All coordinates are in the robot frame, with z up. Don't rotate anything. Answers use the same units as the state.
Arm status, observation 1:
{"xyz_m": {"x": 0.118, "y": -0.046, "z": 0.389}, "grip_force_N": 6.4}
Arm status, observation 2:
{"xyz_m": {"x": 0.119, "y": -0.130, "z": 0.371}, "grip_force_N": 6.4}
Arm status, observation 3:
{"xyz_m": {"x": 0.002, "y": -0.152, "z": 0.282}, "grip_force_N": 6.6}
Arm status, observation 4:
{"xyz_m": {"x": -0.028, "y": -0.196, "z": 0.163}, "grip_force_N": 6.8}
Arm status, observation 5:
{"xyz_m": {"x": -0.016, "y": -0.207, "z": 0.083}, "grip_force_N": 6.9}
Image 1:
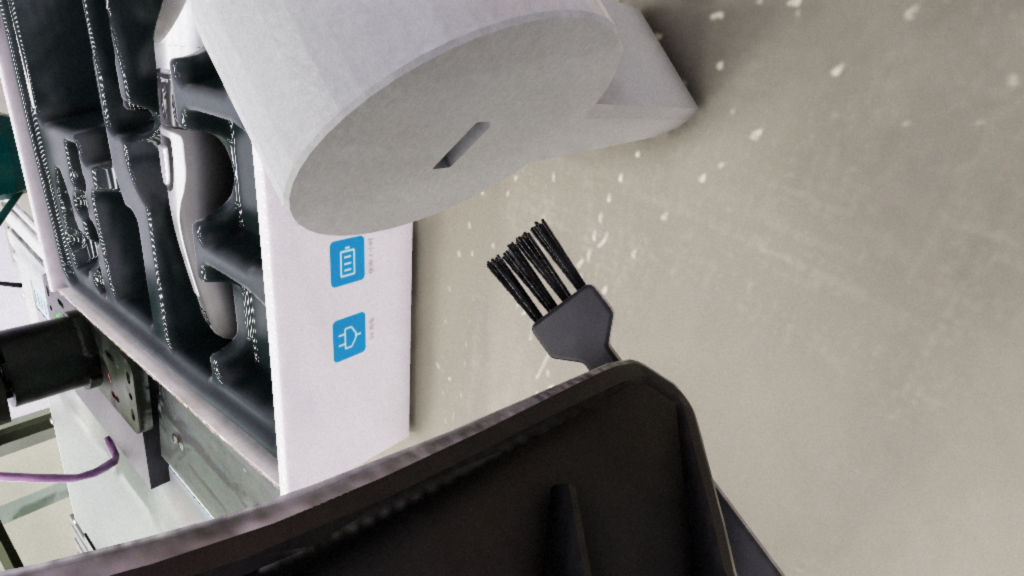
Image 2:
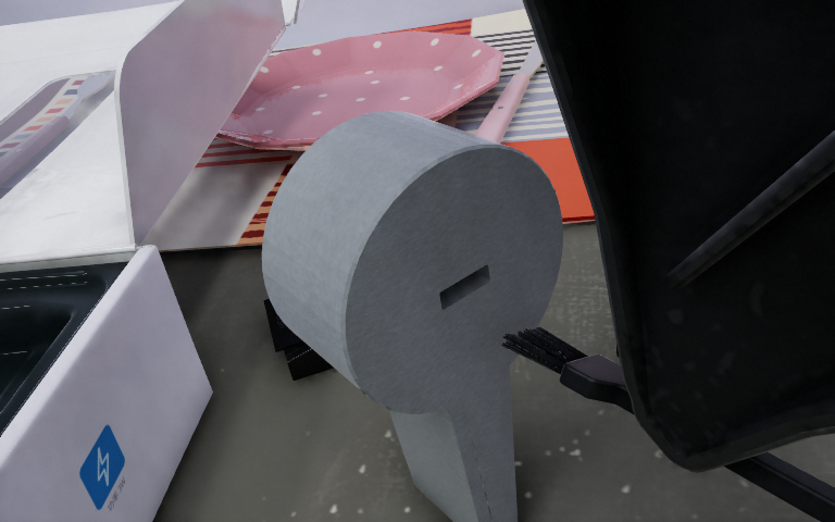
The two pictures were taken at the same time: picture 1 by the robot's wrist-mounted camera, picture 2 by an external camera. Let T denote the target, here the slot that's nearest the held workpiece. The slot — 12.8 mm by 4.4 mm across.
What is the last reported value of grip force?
6.9 N

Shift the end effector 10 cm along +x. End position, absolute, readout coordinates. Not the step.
{"x": 0.084, "y": -0.207, "z": 0.083}
